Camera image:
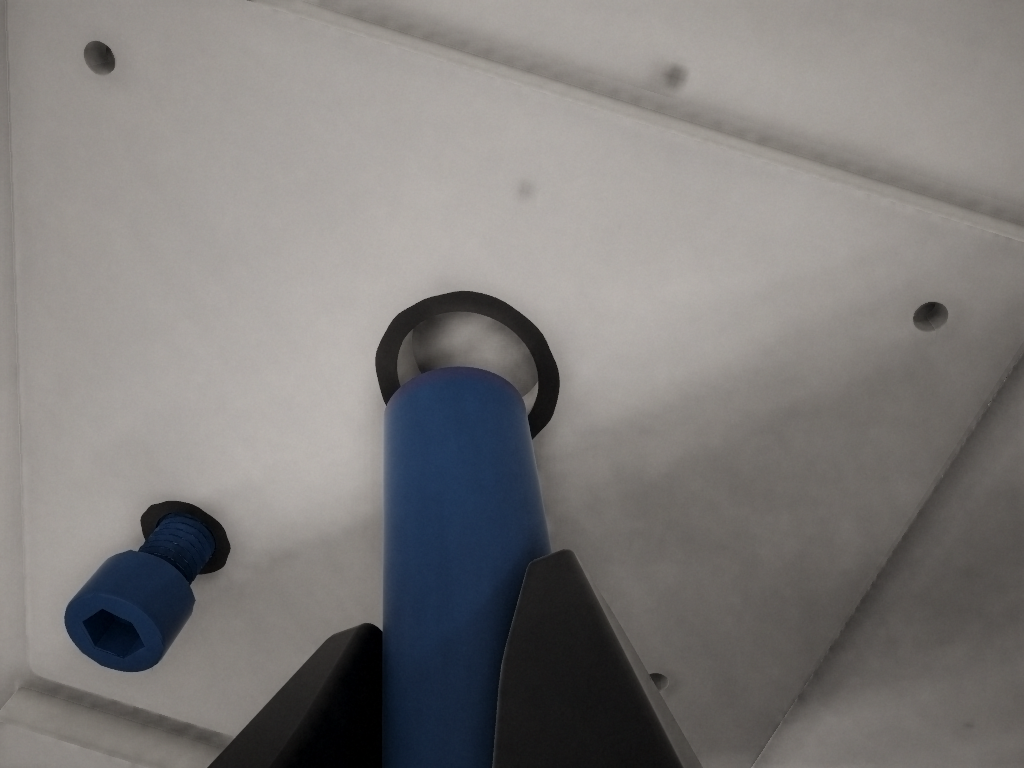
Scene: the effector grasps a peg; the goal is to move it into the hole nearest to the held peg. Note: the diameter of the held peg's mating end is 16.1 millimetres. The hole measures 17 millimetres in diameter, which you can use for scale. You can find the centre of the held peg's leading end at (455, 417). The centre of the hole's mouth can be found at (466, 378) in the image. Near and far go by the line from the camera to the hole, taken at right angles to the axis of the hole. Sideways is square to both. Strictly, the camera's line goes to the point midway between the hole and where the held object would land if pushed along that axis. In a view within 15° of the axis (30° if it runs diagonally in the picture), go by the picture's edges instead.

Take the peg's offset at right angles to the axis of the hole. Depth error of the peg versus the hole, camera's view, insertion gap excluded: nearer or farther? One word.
farther
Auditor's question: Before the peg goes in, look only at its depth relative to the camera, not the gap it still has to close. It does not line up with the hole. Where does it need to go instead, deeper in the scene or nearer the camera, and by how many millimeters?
Nearer the camera, 2 mm
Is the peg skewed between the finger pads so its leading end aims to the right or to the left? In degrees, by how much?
left, 2°
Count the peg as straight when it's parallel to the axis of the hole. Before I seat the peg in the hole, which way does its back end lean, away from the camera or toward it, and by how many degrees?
Away from the camera, by 8 degrees.
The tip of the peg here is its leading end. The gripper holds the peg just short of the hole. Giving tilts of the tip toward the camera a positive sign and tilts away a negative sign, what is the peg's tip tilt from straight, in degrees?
+8°
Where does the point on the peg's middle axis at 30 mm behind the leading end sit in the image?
(478, 659)
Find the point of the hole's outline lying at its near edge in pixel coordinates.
(491, 317)
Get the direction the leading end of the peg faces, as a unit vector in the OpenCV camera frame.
[-0.12, -0.66, 0.74]
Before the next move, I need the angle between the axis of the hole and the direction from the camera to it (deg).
30°
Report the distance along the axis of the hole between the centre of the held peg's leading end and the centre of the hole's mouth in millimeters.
6 mm
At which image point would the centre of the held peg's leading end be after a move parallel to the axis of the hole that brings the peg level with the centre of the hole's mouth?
(465, 392)
